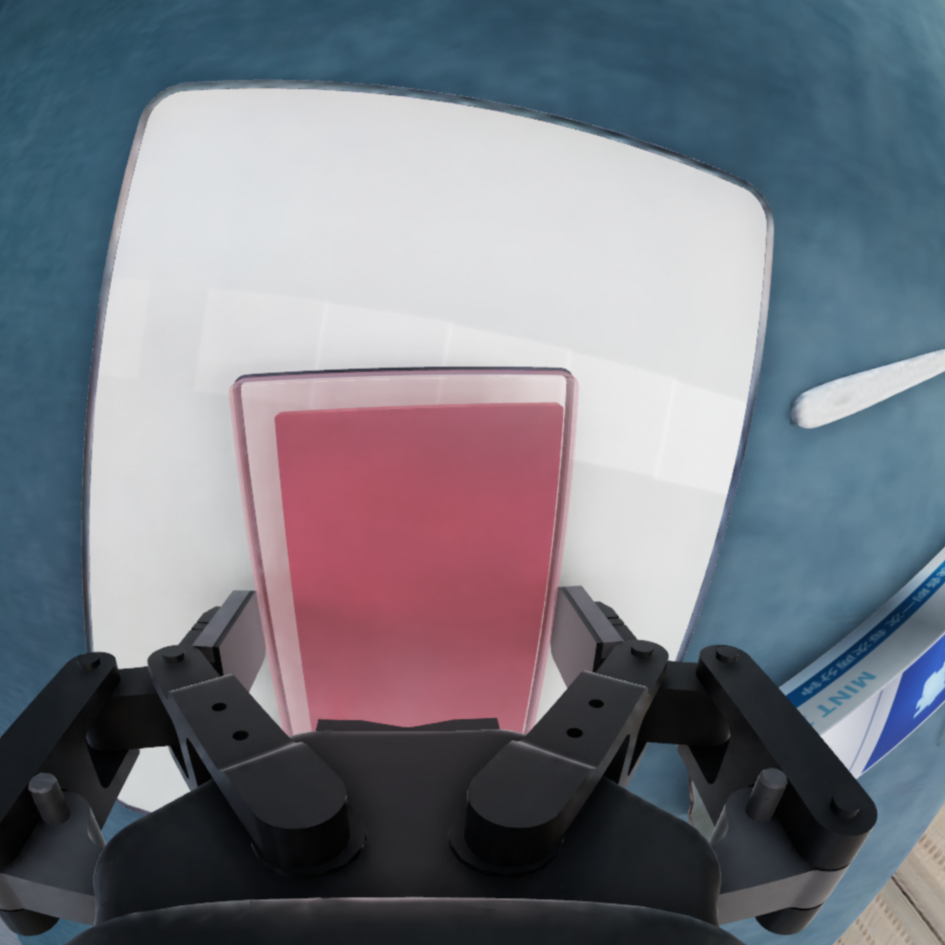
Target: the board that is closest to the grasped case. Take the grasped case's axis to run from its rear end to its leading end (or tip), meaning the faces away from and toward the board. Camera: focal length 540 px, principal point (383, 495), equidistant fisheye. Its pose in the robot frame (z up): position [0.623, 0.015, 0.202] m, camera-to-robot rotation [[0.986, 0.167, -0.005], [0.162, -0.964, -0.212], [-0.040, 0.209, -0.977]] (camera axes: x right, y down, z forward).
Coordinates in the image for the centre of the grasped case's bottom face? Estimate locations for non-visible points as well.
(407, 610)
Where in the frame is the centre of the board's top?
(400, 551)
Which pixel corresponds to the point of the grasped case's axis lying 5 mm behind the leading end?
(408, 619)
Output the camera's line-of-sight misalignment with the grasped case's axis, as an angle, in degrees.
33
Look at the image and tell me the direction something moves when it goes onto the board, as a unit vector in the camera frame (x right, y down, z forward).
[0.04, -0.21, 0.98]
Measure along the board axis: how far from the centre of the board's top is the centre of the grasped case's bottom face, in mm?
16.3 mm
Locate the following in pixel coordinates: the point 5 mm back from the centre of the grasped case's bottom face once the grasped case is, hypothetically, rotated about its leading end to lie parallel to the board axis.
(407, 617)
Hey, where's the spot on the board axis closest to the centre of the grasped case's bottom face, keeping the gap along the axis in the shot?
(399, 569)
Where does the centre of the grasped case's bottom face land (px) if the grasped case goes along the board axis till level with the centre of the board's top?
(407, 589)
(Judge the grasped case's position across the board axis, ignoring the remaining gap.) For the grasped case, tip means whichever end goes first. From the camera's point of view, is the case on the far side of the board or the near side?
The far side
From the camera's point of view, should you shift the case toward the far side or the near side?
The near side
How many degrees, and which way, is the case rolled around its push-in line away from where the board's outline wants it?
11° counterclockwise.
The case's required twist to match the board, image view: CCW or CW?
CW
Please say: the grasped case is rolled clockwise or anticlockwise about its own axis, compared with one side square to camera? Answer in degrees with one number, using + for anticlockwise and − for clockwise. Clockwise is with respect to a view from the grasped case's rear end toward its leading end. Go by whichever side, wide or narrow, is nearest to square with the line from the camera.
-1
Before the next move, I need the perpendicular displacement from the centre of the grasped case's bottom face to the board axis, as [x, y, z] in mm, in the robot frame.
[-4.6, 11.9, 0.0]
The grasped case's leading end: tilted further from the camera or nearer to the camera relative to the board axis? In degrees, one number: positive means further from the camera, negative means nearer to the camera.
-9
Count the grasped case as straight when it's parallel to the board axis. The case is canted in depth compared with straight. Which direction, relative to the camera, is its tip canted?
Toward the camera
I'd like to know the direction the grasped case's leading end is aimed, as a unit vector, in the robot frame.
[-0.04, 0.15, -0.99]
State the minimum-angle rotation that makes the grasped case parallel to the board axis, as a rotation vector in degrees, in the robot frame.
[-9, -2, 0]
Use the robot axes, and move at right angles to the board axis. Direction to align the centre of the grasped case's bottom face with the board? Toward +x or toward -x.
-x
